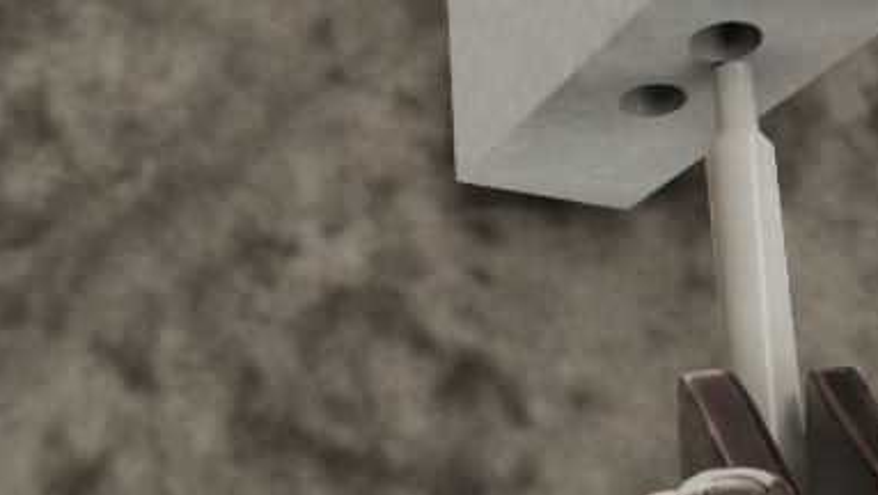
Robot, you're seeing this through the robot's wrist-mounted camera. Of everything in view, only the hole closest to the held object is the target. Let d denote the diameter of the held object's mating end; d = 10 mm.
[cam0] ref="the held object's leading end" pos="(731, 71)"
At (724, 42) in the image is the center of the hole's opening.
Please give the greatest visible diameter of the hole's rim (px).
77 px
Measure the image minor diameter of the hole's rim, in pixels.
38 px
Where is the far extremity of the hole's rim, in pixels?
(726, 60)
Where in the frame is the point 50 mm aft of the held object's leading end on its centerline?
(762, 392)
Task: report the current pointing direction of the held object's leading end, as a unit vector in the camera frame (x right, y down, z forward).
[-0.05, -0.97, 0.23]
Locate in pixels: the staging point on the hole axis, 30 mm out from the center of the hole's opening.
(745, 232)
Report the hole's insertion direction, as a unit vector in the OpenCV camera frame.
[-0.06, -0.97, 0.24]
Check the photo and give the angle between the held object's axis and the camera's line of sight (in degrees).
63°
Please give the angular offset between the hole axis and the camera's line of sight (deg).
60°
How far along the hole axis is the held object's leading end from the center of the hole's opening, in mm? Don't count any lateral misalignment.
1.5 mm
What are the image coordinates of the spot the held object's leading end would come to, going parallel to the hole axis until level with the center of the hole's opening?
(730, 62)
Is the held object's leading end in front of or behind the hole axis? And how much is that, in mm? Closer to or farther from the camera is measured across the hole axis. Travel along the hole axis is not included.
behind, 6.2 mm
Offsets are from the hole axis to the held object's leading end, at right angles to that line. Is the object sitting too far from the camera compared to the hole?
Yes
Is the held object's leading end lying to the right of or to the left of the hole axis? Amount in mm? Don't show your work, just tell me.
right, 0.6 mm
